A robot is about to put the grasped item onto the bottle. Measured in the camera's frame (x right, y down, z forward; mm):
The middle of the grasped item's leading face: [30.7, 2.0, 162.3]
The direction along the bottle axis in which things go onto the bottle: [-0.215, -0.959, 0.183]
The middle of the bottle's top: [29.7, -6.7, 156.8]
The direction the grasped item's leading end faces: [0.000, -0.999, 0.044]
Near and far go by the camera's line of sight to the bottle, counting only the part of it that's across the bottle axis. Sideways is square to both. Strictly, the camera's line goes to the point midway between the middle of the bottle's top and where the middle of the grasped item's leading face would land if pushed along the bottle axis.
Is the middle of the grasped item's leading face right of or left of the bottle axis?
Left

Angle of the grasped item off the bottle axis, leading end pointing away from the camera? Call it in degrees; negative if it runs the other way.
-5

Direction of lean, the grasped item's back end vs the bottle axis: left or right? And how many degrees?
14° left

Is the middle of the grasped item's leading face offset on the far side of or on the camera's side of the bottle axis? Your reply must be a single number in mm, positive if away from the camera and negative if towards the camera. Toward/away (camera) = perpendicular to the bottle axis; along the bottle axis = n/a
+7
